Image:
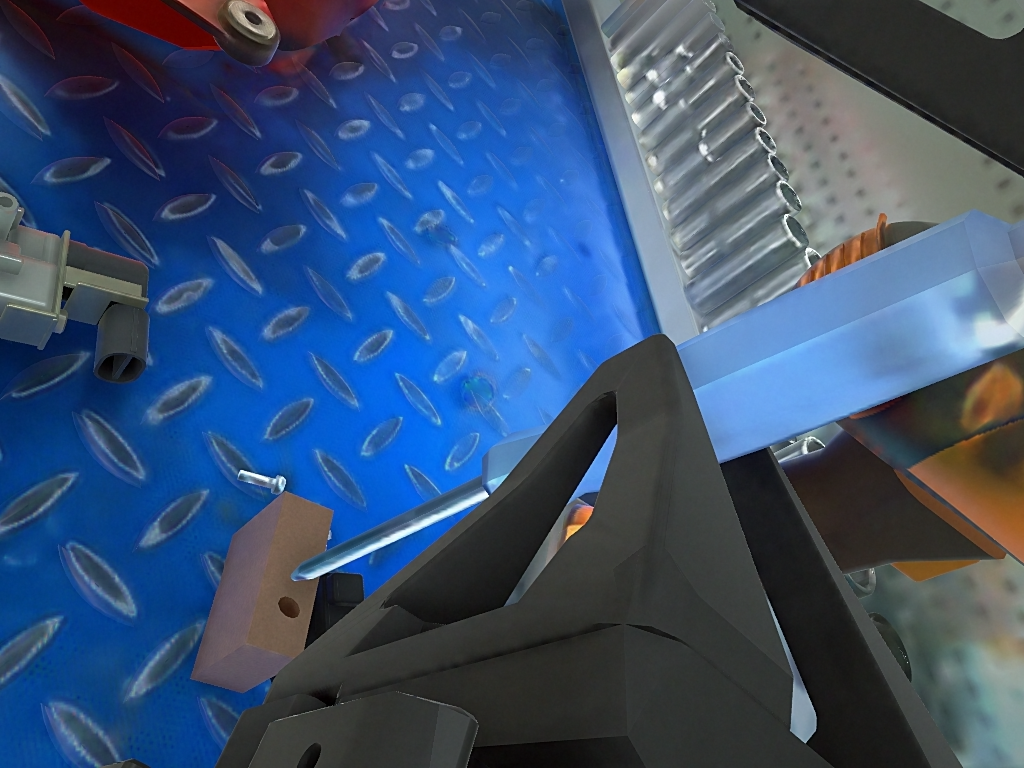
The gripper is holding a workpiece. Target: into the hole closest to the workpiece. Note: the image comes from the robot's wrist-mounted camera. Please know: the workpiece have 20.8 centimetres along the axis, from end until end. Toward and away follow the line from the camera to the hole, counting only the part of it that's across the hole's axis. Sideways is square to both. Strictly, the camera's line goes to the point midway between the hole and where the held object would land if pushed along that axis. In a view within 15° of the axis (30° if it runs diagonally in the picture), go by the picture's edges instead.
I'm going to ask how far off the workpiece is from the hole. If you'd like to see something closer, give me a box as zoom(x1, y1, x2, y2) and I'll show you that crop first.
zoom(230, 530, 340, 640)
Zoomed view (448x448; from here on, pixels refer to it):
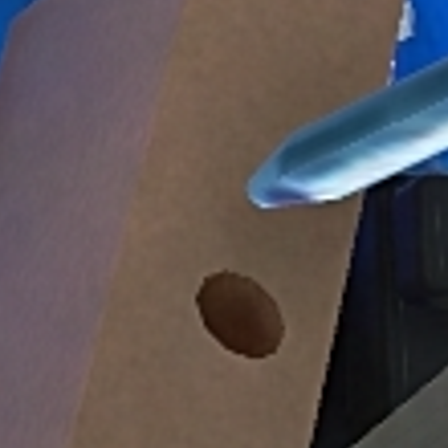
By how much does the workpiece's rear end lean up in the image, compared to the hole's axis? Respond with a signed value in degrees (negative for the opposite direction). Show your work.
Leading end at (259, 192)
10 mm back along its center line: (331, 162)
If it were straight, that would be at (326, 145)
The difference has a component of 16.4 px down in the image
At about 14.56 px/mm, that's 16.4 / 14.56 = 1.1 mm
Its rear end leans asin(1.1 / 10) = 6° that way, so its leading end points up in the image
Answer: -6
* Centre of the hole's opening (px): (240, 314)
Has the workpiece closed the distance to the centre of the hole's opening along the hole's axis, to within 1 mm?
No
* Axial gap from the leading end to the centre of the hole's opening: 8.7 mm
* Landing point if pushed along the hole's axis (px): (204, 230)
